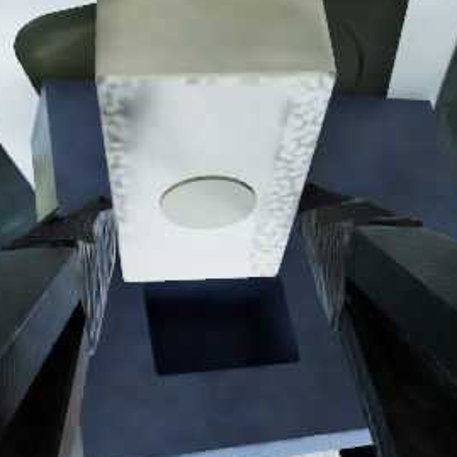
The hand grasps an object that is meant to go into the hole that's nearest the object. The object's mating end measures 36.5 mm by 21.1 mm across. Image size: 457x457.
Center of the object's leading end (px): [198, 241]
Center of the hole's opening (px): [222, 321]
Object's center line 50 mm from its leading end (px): [207, 111]
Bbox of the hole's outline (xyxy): [141, 274, 300, 376]
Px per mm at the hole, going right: 3.5
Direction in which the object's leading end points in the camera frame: [-0.04, 0.48, 0.88]
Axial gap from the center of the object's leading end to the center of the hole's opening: 24.6 mm
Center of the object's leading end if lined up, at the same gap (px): [256, 288]
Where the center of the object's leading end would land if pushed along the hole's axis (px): [170, 279]
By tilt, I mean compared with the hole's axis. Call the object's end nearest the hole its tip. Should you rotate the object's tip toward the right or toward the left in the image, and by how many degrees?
Toward the left, 16°
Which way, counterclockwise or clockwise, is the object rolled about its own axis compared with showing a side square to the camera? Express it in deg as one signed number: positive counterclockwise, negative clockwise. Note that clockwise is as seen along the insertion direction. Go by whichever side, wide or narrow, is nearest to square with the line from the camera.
+7
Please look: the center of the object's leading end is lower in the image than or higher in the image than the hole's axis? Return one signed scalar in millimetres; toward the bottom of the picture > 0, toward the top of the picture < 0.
-10.4
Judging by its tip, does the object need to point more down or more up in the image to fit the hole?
up
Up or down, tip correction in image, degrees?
Up 2°
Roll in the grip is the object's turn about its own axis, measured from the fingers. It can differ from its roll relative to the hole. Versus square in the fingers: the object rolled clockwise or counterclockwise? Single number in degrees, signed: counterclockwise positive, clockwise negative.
+1
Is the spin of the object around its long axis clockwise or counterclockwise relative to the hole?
Clockwise
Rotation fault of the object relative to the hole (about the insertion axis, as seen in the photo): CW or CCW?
CW
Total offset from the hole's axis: 18.2 mm
